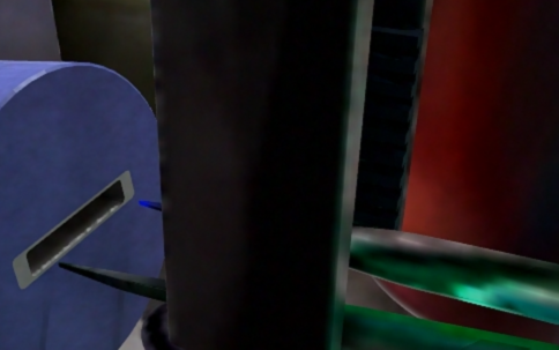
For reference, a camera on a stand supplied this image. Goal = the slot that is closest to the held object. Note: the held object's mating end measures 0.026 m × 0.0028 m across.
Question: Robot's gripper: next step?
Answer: Shift the held object 0.005 m nearer to the camera. Then slide it straight in.
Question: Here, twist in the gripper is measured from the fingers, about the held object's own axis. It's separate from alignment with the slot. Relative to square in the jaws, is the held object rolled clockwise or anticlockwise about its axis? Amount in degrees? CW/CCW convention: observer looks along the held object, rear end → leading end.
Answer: clockwise, 1°
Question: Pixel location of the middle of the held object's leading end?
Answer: [98, 230]
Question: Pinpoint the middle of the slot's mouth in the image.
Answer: [79, 225]
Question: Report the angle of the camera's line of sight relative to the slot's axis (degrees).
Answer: 49°
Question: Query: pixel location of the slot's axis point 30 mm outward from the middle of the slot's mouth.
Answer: [209, 255]
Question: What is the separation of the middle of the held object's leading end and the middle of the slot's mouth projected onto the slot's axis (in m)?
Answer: 0.001 m
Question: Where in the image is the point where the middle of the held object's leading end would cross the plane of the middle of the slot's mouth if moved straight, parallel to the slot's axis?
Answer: [93, 229]
